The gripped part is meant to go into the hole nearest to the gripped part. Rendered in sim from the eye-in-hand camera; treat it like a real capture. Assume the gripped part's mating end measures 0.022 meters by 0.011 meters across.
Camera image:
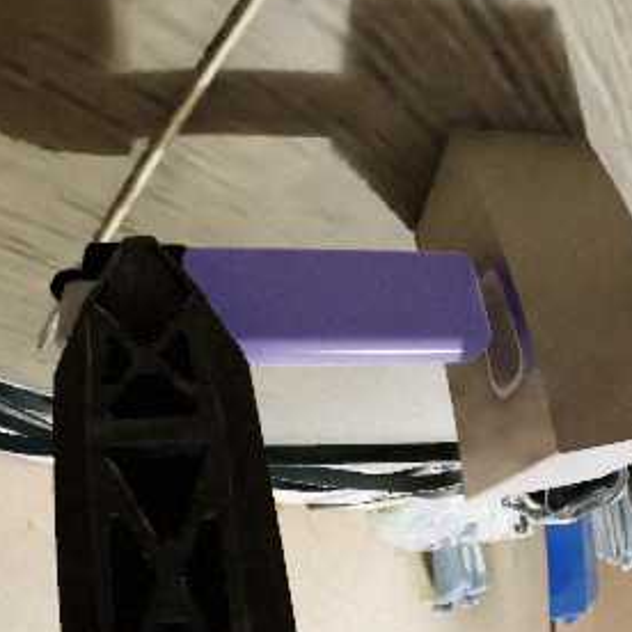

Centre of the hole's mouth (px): [496, 329]
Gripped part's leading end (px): [477, 306]
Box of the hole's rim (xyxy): [475, 271, 519, 388]
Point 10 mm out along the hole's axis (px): [451, 331]
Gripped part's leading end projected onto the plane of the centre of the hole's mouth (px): [483, 305]
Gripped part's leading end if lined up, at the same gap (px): [489, 329]
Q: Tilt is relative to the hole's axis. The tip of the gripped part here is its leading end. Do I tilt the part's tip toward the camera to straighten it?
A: Yes.
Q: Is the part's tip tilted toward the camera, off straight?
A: No.
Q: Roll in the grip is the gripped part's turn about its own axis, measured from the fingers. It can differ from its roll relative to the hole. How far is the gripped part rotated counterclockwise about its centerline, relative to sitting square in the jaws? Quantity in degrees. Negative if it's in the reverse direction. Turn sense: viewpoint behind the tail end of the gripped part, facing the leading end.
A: -3
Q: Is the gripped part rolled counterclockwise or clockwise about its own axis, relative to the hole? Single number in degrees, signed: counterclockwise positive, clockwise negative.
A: -3
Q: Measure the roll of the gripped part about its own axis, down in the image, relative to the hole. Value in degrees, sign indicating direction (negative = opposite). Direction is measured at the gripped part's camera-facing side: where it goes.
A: 3
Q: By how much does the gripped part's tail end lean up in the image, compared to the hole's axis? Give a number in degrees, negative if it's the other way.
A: 2
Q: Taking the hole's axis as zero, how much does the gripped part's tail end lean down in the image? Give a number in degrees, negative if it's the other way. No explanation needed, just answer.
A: -2
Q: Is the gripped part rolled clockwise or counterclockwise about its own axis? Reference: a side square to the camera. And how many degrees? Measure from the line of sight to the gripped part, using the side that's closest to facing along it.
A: Counterclockwise, 29°
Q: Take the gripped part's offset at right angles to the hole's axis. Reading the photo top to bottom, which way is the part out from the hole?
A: Toward the top
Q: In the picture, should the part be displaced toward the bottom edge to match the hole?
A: Yes
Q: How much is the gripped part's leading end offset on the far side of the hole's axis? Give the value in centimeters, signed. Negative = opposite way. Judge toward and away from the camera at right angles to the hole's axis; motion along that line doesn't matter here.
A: 0.51
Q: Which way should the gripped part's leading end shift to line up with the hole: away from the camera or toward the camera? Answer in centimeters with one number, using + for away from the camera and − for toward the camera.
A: -0.51
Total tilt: 4°
